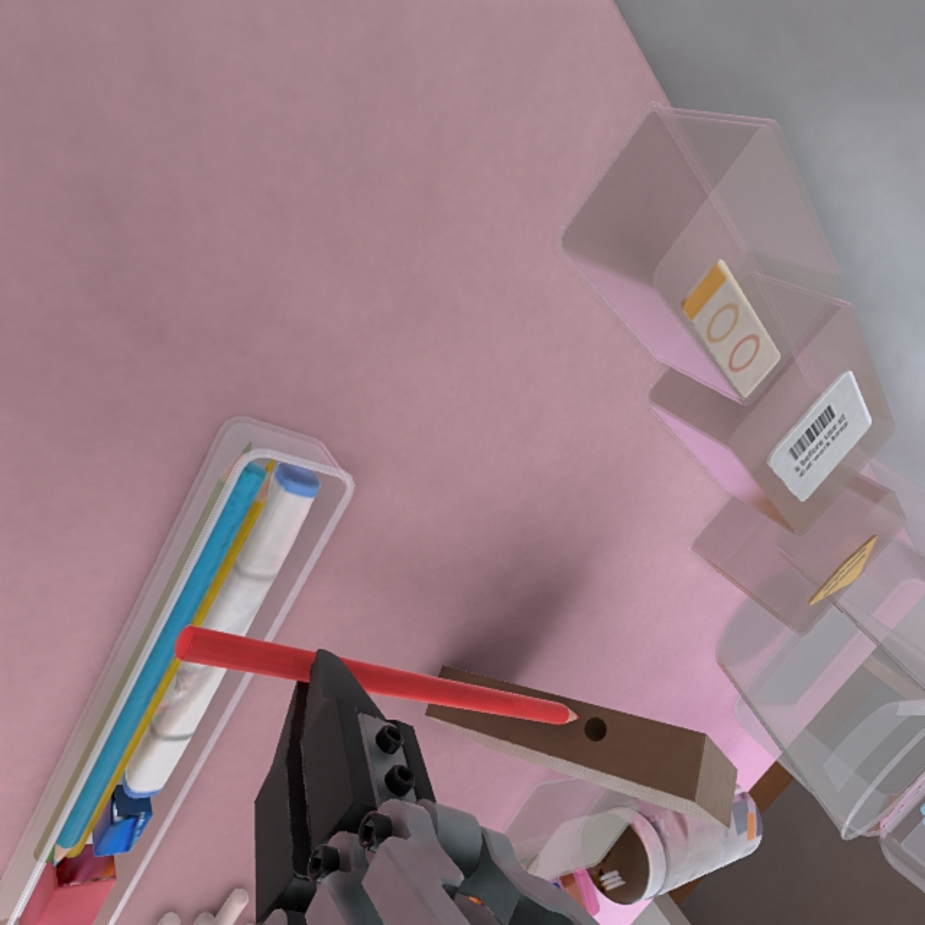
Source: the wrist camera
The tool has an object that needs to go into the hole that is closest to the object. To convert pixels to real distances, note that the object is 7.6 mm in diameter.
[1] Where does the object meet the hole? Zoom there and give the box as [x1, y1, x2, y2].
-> [470, 640, 620, 790]
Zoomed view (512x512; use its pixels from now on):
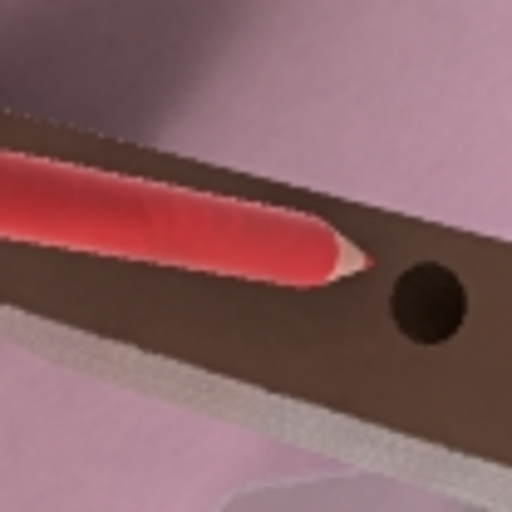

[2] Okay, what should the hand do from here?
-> Swing the object's tail end 10.7° right and 7.8° toward the top of the picture, pivoting on its leading end. Move the object 4.1 mm right and 3.3 mm toward the bottom of the picture. Then guide it straight in.
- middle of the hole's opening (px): (428, 303)
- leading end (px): (370, 262)
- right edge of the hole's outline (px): (467, 297)
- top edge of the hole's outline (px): (423, 261)
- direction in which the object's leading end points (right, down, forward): [0.63, 0.36, 0.69]
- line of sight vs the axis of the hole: 23.3°
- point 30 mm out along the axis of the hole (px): (331, 229)
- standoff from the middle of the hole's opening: 6.6 mm
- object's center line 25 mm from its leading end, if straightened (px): (286, 199)
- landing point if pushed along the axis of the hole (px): (390, 278)
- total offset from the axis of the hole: 5.3 mm
